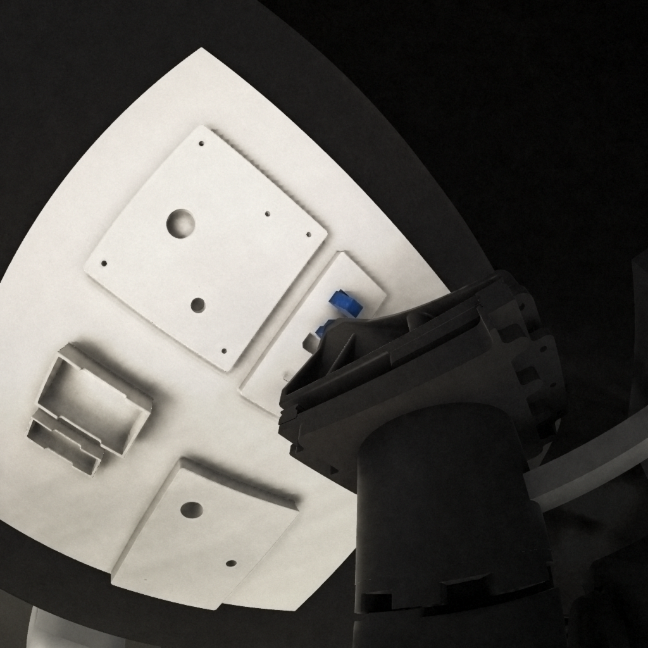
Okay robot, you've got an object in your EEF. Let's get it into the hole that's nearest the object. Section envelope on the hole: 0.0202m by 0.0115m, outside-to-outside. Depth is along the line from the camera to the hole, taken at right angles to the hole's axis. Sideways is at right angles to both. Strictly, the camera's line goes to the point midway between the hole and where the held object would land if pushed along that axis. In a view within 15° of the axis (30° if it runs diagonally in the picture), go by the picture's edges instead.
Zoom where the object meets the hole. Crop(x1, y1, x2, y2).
crop(270, 300, 370, 400)
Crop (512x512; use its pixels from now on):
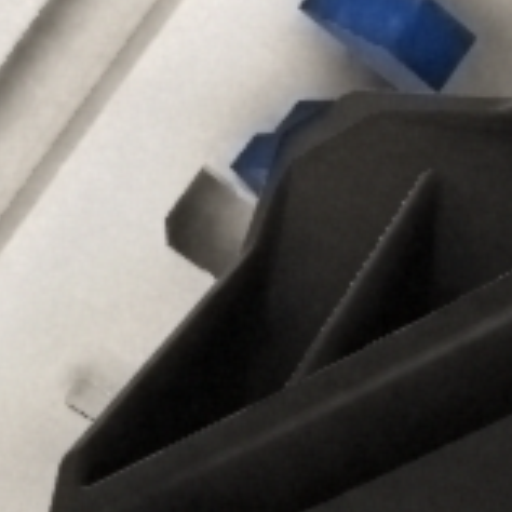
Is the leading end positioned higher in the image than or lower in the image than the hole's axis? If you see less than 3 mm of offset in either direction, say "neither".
higher
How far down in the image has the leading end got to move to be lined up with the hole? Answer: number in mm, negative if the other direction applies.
9
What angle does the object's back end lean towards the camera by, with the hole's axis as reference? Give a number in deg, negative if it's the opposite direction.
-3
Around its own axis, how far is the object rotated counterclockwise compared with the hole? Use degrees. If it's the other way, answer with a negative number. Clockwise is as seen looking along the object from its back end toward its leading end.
-10
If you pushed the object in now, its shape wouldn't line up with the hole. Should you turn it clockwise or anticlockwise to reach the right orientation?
Turn it anticlockwise.
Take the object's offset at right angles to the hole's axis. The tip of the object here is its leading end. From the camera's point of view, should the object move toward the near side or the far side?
Toward the near side.
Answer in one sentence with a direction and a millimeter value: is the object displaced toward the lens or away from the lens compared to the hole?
It is displaced 2 mm away from the lens.
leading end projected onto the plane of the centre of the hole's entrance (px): (278, 183)
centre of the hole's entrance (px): (235, 239)
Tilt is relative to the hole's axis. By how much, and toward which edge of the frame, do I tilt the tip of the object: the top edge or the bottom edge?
11° toward the top edge
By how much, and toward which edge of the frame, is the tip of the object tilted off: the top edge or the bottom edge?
11° toward the bottom edge
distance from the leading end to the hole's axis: 9 mm
